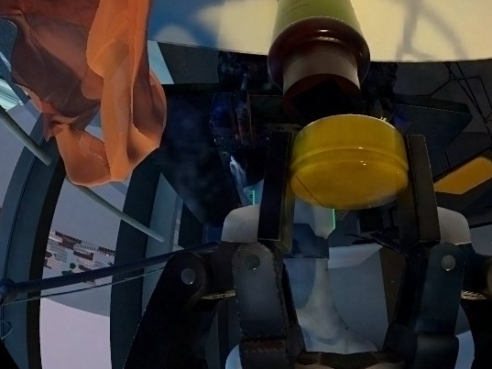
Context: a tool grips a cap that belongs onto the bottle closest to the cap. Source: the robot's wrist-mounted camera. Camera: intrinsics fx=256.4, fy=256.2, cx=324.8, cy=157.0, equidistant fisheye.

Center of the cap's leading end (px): [349, 150]
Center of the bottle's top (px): [322, 104]
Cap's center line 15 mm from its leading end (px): [349, 188]
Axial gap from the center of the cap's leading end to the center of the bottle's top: 22 mm
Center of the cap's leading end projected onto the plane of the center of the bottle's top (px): [342, 105]
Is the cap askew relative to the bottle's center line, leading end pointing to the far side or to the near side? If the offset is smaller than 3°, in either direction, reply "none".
none
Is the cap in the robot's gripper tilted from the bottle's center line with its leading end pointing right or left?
Right
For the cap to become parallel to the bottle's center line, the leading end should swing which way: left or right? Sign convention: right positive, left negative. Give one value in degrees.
-6
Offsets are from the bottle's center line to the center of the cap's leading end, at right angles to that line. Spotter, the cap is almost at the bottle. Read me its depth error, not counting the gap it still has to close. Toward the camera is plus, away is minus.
-2 mm
